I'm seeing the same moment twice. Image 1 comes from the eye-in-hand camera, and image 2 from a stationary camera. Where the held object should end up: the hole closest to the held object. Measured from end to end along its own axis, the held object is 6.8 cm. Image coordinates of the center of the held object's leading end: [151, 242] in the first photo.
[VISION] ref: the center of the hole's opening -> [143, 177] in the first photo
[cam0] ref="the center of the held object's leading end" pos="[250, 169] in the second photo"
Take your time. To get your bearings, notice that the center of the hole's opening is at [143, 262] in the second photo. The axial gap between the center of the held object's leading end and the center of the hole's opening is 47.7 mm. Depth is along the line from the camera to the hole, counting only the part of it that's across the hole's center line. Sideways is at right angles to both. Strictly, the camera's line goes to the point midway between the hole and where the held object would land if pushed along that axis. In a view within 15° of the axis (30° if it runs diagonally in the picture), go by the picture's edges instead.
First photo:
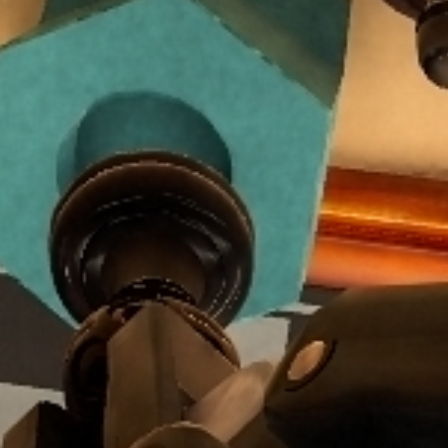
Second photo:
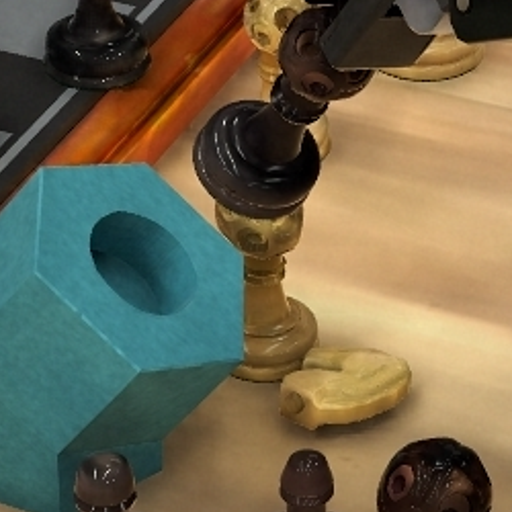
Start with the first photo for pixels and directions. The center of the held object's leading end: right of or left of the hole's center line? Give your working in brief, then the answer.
Leading end at [151, 242], hole at [143, 177]
Gap along the axis ≈ 47.7 mm
Pushed straight in, it lands at [197, 170]
Its miss has a component of 54.0 px right
Scale that way ≈ 6.02 px/mm
Offset = 54.0 / 6.02 = 9.0 mm
Answer: Right
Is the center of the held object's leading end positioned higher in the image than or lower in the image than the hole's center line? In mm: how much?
Higher, 1.6 mm
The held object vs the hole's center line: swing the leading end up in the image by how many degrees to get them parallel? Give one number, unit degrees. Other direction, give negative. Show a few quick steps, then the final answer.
Leading end at [151, 242]
10 mm back along its center line: [151, 272]
If it were straight, that would be at [139, 261]
The difference has a component of 10.5 px down in the image
At about 7.31 px/mm, that's 10.5 / 7.31 = 1.4 mm
Its rear end leans asin(1.4 / 10) = 8° that way, so its leading end points up in the image
Answer: -8
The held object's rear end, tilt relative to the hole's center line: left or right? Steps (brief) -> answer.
Leading end at [151, 242]
10 mm back along its center line: [151, 272]
If it were straight, that would be at [139, 261]
The difference has a component of 12.2 px right
At about 7.5 px/mm, that's 12.2 / 7.5 = 1.6 mm
Its rear end leans asin(1.6 / 10) = 9° that way, so its leading end points left
Answer: Right
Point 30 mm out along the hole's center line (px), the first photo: [110, 219]
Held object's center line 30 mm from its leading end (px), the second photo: [303, 89]
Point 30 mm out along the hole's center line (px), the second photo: [213, 189]
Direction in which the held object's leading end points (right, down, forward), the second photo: [-0.40, 0.56, 0.73]
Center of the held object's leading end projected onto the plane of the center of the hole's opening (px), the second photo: [135, 288]
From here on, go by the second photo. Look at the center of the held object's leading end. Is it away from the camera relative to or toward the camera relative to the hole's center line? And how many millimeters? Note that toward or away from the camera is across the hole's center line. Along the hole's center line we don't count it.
Toward, 8.7 mm
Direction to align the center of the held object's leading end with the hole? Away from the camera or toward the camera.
Away
